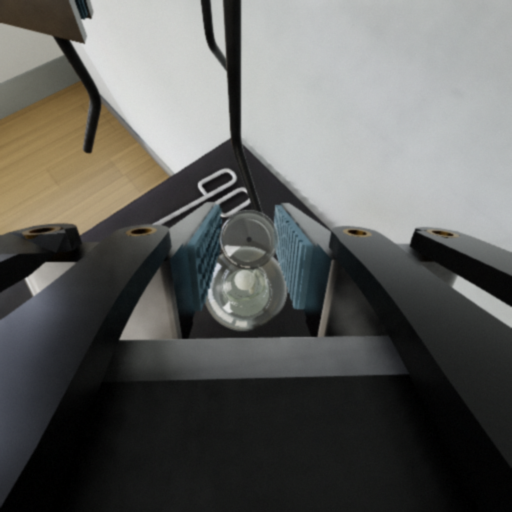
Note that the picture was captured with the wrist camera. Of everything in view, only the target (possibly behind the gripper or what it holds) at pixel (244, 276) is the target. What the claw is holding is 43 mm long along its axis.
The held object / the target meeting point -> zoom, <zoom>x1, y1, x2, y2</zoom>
<zoom>180, 170, 300, 290</zoom>
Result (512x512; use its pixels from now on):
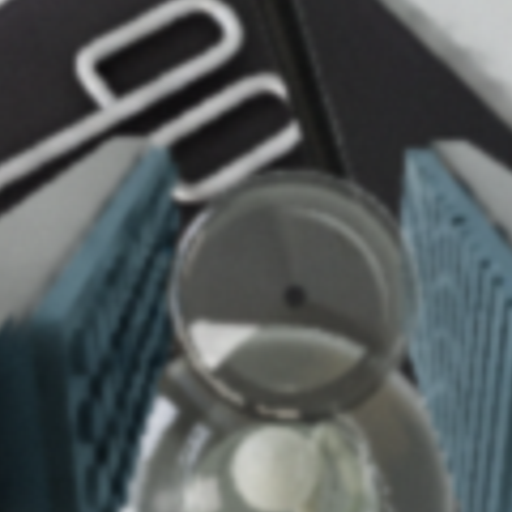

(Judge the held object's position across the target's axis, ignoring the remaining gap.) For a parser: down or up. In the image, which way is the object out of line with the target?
up

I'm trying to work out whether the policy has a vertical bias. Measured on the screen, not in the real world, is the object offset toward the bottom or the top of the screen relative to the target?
Top

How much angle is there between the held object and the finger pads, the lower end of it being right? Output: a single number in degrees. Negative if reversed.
0

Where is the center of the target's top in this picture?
[274, 453]

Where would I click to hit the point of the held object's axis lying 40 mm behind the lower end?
[294, 297]

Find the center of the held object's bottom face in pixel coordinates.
[290, 306]

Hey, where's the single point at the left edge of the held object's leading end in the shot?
[164, 304]

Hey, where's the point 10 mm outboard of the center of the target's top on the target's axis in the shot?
[273, 442]

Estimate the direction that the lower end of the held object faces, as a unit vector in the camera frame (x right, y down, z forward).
[-0.05, -0.05, 1.00]

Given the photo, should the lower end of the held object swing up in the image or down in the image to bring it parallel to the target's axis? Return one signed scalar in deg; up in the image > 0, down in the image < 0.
-19

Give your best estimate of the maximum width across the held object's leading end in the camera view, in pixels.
251 px

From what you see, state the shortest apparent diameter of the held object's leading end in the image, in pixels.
249 px

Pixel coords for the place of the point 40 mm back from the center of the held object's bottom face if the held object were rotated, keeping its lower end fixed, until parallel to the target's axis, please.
[289, 161]

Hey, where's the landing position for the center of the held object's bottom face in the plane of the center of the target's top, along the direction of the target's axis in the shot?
[291, 404]
